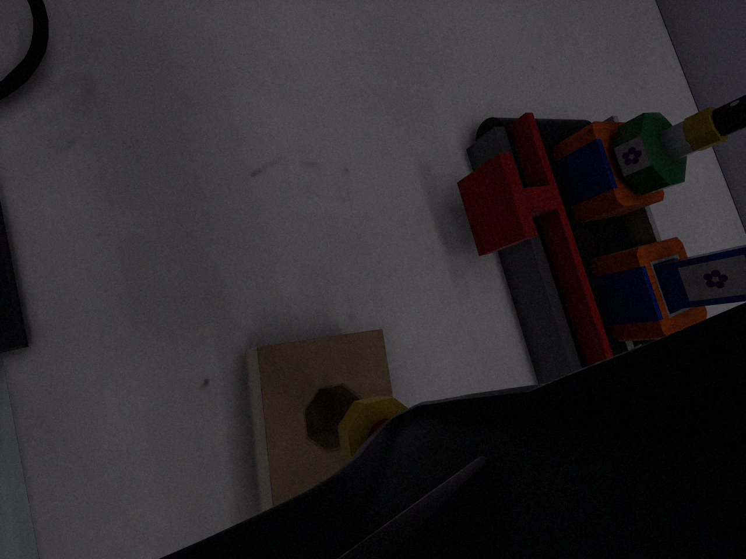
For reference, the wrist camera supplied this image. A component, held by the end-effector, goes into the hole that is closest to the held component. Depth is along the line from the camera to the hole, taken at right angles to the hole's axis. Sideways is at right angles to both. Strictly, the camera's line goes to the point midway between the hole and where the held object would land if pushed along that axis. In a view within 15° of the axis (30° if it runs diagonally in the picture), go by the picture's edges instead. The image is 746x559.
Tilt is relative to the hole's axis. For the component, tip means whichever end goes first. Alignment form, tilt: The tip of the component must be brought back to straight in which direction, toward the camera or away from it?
The tip must be brought back 7.3° toward the camera.

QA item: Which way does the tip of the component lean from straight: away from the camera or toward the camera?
The tip leans 7.3° away from the camera.
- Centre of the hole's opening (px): (335, 417)
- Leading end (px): (357, 426)
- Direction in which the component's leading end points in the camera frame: [-0.31, 0.25, 0.92]
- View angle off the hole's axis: 20.8°
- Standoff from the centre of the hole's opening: 24.5 mm
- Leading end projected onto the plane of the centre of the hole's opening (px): (334, 417)
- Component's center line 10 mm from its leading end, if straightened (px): (369, 431)
